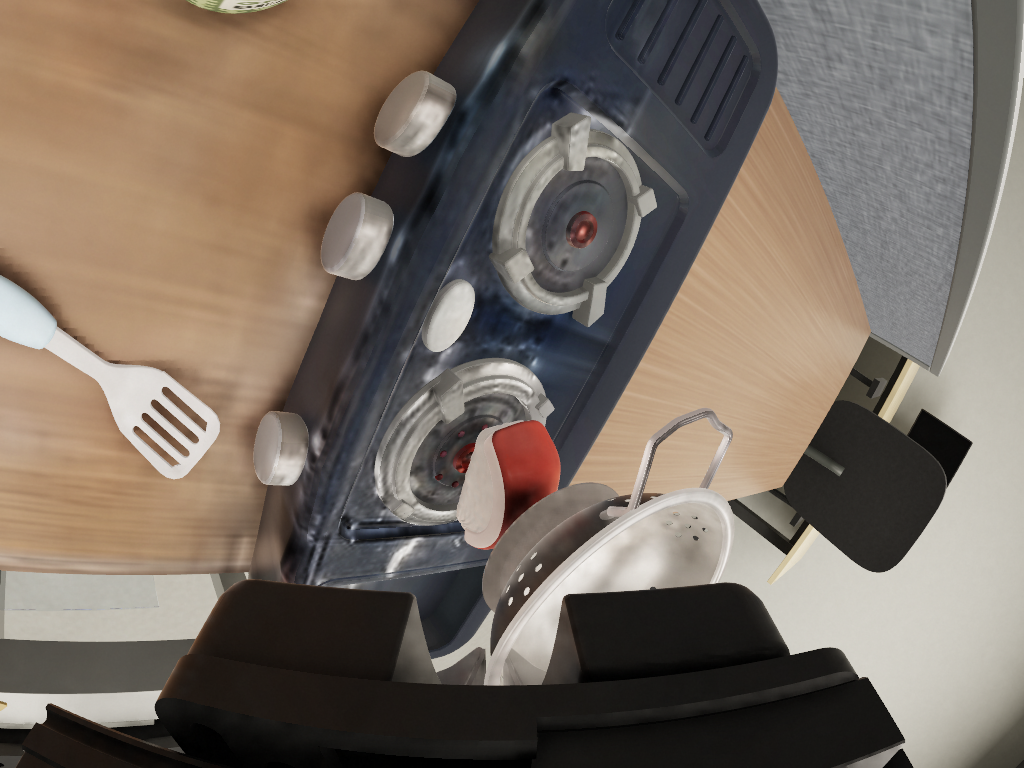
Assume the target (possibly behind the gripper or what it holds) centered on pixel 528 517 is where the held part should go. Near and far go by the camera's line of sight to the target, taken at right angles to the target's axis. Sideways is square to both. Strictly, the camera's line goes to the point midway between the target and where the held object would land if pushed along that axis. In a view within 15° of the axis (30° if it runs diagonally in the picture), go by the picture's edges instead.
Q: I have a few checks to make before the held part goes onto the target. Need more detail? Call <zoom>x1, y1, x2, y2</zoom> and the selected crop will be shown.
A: <zoom>470, 440, 680, 650</zoom>
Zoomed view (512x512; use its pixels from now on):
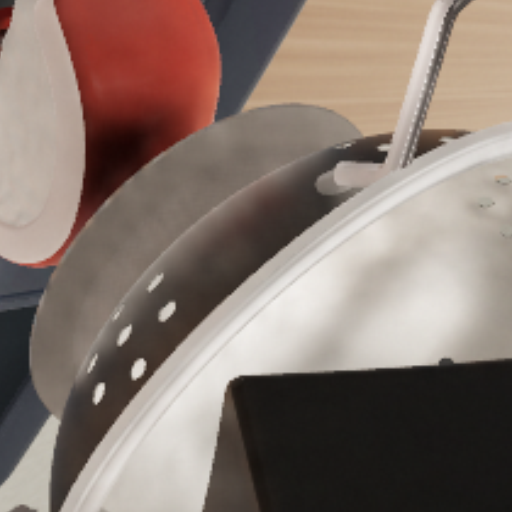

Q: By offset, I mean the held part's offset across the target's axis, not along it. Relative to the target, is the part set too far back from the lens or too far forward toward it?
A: Too far forward toward the lens, 3.5 mm.

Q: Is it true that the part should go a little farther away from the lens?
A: Yes

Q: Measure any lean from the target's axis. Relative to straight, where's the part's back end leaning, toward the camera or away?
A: It's leaning toward the camera.

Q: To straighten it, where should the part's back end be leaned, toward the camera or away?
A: It should be leaned away from the camera.

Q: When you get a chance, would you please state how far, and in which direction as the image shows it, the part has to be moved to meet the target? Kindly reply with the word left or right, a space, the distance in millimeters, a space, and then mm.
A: right 1.9 mm

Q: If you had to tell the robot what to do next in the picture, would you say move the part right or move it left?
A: I'd say move it right.

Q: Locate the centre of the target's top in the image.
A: (142, 188)

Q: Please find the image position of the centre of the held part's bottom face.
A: (212, 279)

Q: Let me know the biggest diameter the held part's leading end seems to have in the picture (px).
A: 415

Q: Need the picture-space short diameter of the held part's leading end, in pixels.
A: 238

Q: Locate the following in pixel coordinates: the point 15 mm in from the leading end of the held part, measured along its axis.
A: (273, 342)

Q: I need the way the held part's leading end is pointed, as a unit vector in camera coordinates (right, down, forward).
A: [-0.51, -0.37, 0.78]

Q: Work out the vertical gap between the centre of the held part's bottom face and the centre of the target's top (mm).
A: 20.8

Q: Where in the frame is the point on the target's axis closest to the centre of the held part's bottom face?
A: (228, 276)

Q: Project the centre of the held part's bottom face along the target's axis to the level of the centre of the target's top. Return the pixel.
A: (125, 189)
